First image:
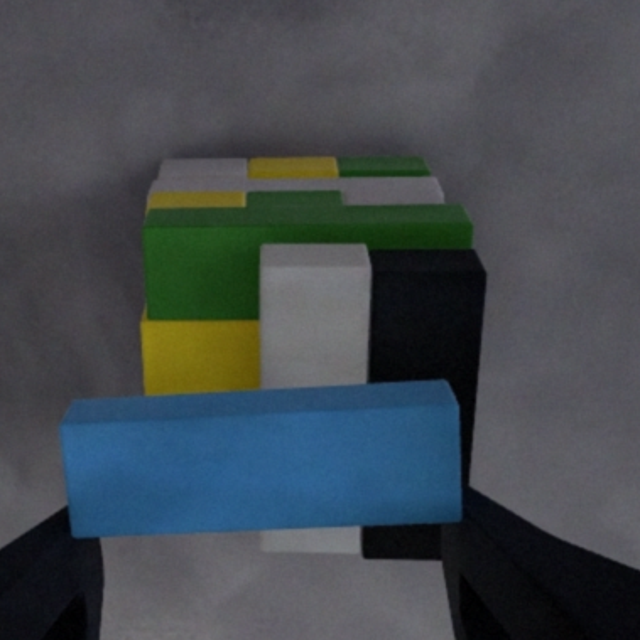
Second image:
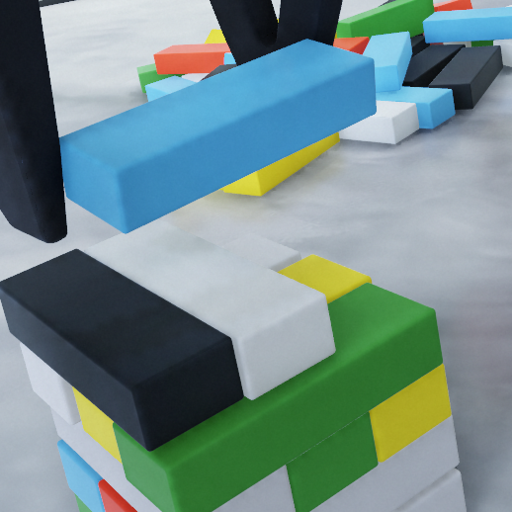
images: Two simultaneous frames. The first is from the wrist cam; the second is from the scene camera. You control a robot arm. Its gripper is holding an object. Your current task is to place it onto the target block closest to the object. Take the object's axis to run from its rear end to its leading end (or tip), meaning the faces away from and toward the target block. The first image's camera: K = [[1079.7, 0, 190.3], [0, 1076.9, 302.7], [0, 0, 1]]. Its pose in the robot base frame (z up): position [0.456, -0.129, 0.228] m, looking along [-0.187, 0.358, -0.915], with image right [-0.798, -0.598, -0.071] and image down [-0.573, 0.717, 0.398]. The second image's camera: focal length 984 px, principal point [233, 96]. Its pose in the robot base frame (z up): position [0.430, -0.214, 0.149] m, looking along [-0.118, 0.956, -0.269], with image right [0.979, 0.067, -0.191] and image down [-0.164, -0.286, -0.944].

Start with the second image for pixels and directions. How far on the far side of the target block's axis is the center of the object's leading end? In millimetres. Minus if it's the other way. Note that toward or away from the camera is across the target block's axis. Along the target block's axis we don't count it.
-7
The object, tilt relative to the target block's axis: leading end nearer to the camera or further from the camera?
further
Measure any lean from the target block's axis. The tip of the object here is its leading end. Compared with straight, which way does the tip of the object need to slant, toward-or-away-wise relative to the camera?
Toward the camera
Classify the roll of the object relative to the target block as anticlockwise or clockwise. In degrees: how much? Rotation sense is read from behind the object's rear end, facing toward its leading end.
anticlockwise, 3°
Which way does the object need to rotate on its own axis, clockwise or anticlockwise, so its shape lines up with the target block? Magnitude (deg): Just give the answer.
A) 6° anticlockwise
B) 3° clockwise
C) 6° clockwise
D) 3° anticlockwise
B
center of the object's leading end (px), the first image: [260, 444]
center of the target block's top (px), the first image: [202, 366]
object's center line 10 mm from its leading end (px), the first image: [259, 473]
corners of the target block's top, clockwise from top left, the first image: [138, 321], [261, 319], [263, 411], [144, 412]
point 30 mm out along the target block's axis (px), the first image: [188, 464]
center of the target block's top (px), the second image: [299, 285]
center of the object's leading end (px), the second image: [230, 154]
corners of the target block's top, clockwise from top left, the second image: [226, 295], [312, 251], [374, 275], [285, 324]
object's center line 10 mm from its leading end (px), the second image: [223, 96]
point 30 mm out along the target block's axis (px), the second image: [268, 124]
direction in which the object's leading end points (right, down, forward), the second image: [0.10, 0.91, 0.39]
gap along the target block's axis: 29 mm
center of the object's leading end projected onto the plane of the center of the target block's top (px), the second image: [263, 314]
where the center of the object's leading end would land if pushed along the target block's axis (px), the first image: [262, 353]
